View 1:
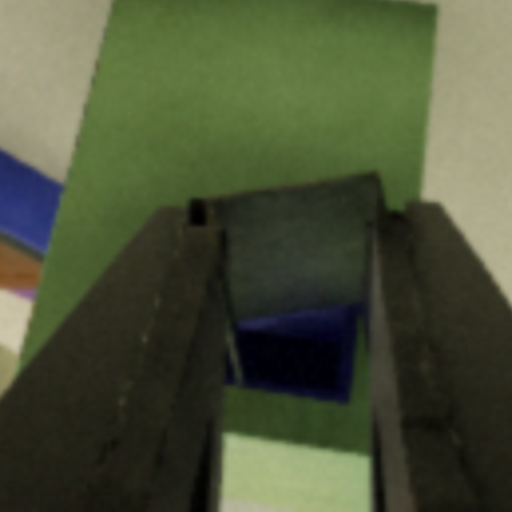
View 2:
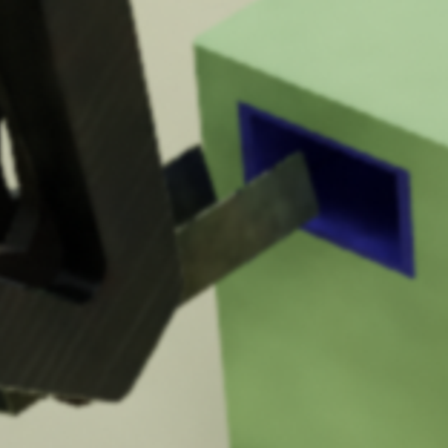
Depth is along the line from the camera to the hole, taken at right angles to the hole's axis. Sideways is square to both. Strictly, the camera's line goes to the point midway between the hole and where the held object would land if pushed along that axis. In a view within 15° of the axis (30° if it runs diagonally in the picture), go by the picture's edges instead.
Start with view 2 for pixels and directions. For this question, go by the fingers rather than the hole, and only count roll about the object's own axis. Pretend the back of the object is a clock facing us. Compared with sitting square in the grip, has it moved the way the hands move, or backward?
It has moved backward, 10°.
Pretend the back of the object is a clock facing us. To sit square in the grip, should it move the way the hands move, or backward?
It should move the way the hands move, 10°.
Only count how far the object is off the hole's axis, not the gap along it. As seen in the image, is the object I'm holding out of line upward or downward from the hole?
upward
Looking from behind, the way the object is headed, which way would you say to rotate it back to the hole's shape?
Clockwise.
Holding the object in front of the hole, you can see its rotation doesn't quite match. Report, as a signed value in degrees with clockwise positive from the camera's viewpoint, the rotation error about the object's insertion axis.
-17 degrees
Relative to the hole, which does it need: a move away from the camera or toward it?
toward
